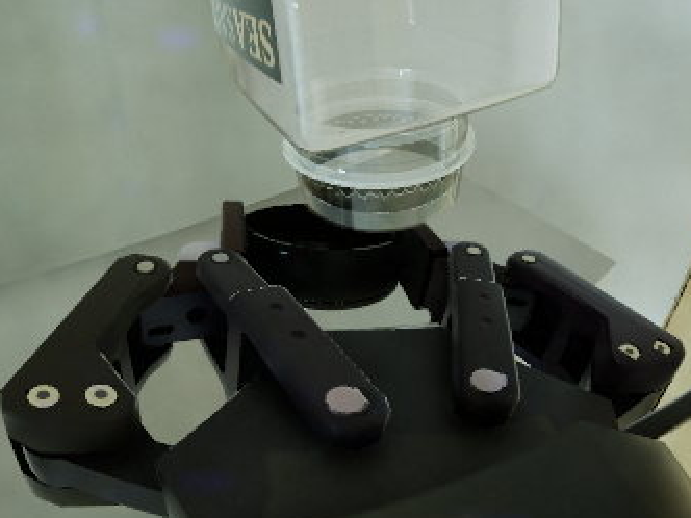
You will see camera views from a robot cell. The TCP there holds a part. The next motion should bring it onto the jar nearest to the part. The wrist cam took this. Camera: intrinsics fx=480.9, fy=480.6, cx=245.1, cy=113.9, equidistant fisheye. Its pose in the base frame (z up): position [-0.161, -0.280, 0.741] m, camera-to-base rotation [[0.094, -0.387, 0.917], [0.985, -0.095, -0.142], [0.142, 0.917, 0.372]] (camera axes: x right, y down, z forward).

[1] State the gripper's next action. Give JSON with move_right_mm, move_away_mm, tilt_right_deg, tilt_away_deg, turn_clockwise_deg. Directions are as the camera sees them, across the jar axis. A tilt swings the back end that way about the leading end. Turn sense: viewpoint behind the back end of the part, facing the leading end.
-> {"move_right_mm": 18.6, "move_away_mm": -5.8, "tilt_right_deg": 7, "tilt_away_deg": 20, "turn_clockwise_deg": 0}
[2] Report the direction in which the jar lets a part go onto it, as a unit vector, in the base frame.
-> [0.00, 0.00, -1.00]
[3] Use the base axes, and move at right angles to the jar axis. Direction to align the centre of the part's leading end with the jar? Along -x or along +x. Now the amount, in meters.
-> -x, 0.0071 m
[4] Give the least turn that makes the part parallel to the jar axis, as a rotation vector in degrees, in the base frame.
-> [-9, 20, 0]
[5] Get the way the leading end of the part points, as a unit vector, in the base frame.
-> [0.33, 0.15, -0.93]
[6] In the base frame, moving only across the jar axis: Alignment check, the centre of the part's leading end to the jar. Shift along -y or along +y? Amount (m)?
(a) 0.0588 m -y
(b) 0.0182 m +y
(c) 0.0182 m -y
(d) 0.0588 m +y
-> b
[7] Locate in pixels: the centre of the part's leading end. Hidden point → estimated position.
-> (322, 223)
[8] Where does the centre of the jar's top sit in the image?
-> (379, 183)
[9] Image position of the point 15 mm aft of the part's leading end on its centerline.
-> (319, 265)
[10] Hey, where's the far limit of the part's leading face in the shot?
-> (322, 204)
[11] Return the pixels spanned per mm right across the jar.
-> 3.3
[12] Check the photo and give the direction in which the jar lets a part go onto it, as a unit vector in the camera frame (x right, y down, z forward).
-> [-0.14, -0.92, -0.37]
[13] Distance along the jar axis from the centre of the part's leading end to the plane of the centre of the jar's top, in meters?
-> 0.0178 m
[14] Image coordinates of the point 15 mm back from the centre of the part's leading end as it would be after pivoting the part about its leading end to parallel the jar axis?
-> (325, 257)
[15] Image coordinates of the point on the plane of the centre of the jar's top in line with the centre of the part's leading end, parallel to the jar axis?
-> (319, 177)
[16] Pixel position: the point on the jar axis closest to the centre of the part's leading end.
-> (379, 231)
